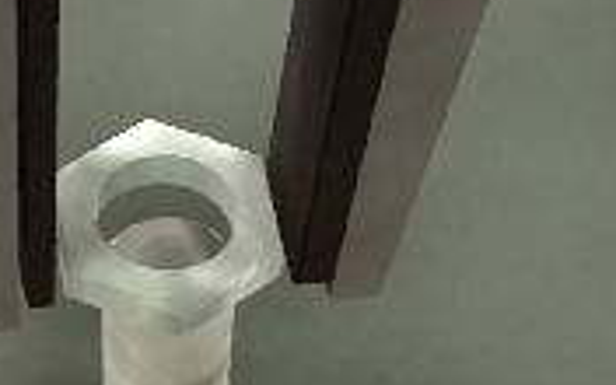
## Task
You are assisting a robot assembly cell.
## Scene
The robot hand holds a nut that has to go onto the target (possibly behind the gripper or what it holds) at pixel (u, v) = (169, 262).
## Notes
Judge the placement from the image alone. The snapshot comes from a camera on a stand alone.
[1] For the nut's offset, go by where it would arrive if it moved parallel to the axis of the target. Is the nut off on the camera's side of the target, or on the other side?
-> the other side
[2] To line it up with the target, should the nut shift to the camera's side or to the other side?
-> the camera's side
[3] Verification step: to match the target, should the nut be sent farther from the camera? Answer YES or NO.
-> NO
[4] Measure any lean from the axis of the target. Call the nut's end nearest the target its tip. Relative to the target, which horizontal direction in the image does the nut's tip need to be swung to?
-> Right
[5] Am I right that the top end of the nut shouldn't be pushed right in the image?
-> Yes
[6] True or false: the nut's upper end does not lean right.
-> false
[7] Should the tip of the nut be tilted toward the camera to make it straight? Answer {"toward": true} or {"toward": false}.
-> {"toward": true}
